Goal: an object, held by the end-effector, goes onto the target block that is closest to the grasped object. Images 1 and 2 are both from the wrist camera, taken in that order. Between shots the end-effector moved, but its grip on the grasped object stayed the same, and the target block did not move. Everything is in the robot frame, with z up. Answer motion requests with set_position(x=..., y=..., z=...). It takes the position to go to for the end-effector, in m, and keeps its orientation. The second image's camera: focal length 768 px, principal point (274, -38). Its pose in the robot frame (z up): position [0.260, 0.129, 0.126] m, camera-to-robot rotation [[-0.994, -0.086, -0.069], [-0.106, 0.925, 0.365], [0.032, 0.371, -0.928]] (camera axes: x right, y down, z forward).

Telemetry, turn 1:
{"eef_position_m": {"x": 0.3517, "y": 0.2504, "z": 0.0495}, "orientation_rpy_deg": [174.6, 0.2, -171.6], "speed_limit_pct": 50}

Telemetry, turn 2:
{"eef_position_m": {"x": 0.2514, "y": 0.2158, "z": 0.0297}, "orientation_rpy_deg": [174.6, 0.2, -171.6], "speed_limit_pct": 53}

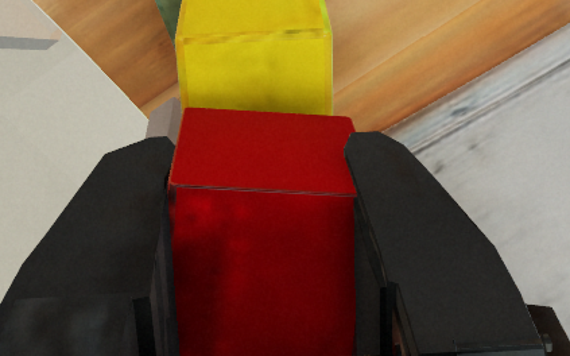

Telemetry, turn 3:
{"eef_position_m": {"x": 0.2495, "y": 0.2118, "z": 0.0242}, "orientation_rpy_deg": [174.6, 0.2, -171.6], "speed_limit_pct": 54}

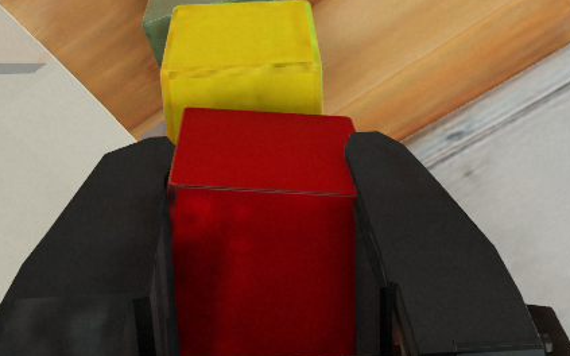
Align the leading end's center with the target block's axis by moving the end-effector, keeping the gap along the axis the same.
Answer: set_position(x=0.2530, y=0.2067, z=0.0242)

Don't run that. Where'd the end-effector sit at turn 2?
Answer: {"x": 0.2514, "y": 0.2158, "z": 0.0297}

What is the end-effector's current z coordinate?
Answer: 0.0242
